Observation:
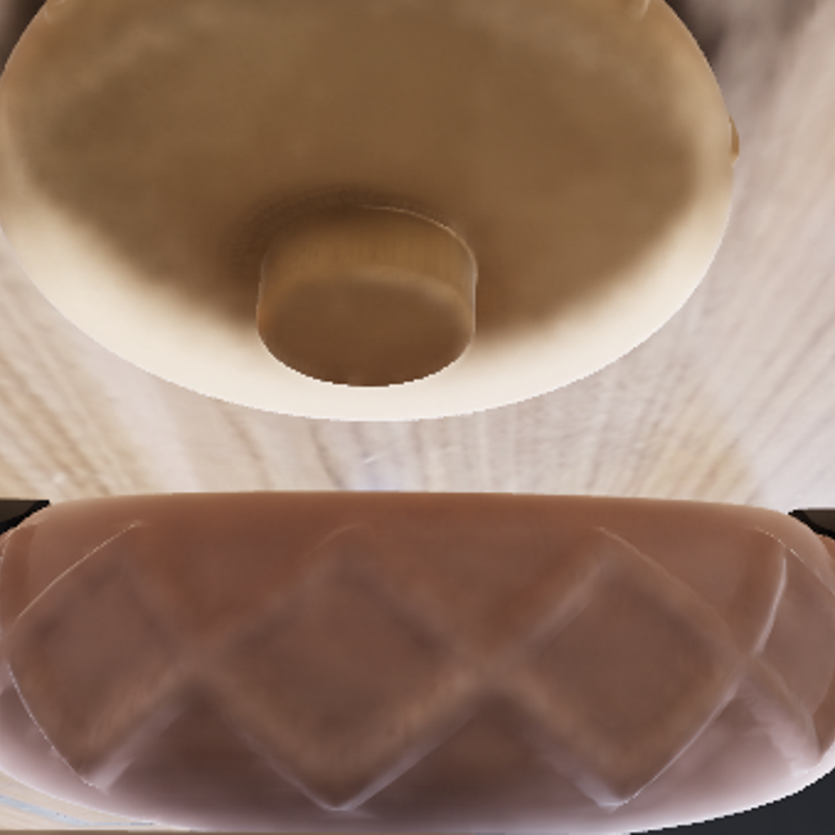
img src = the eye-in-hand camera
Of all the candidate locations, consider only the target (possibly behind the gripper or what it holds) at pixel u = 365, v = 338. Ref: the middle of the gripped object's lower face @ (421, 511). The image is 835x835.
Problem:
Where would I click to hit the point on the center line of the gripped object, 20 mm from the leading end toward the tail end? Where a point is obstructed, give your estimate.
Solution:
(415, 770)
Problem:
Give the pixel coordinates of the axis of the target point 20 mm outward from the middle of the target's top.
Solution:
(355, 518)
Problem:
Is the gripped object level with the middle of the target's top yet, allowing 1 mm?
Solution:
No
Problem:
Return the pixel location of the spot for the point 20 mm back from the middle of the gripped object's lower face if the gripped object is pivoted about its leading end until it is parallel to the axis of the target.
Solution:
(421, 774)
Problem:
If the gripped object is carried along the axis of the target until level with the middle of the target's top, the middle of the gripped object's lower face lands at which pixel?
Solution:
(420, 336)
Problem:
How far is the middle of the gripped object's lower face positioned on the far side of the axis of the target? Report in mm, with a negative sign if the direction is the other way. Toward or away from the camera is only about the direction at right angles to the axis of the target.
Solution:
-0.5
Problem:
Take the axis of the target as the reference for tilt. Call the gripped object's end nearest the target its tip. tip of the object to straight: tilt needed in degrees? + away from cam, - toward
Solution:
+18°
